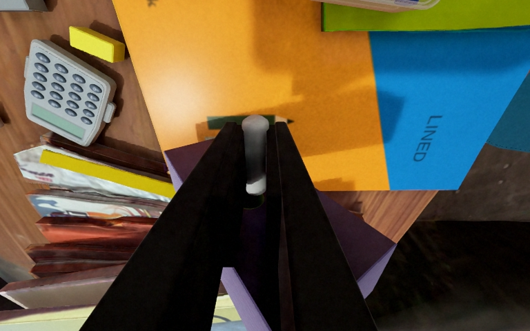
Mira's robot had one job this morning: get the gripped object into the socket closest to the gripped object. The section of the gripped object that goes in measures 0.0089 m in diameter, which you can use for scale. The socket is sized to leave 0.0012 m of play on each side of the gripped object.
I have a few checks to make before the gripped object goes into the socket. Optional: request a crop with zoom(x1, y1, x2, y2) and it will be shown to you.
zoom(180, 130, 300, 250)
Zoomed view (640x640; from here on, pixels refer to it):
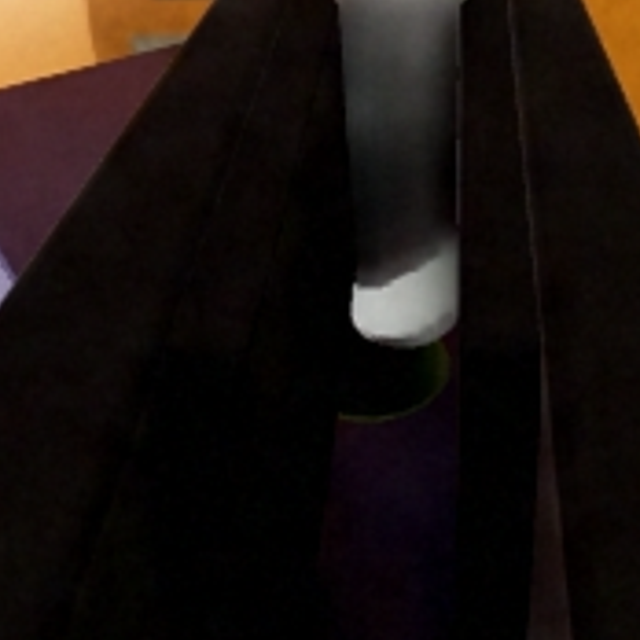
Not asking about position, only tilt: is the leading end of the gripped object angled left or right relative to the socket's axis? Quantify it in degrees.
left, 1°
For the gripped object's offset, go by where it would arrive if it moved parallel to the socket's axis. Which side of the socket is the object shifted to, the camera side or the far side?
The far side, 1 mm.
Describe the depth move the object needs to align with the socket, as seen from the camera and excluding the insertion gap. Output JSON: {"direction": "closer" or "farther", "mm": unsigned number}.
{"direction": "closer", "mm": 1}
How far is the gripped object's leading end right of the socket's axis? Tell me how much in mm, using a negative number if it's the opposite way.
3
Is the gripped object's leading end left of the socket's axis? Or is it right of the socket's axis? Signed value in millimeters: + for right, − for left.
3
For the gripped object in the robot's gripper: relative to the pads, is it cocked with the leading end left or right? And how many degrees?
left, 1°
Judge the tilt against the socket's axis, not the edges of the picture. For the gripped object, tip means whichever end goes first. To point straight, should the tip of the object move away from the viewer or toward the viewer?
toward
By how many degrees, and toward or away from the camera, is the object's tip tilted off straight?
2 degrees, away from the camera.
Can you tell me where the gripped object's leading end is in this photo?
(405, 324)
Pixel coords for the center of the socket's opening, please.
(371, 365)
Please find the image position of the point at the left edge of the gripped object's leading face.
(352, 326)
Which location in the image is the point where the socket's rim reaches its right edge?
(444, 362)
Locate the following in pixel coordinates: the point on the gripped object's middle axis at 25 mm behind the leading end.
(403, 33)
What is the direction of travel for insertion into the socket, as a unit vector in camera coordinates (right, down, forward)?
[0.00, 0.85, 0.53]
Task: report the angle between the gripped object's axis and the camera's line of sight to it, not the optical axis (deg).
49°
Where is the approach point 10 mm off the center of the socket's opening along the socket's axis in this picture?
(367, 262)
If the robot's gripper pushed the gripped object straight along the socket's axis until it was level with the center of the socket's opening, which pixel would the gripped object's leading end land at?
(405, 352)
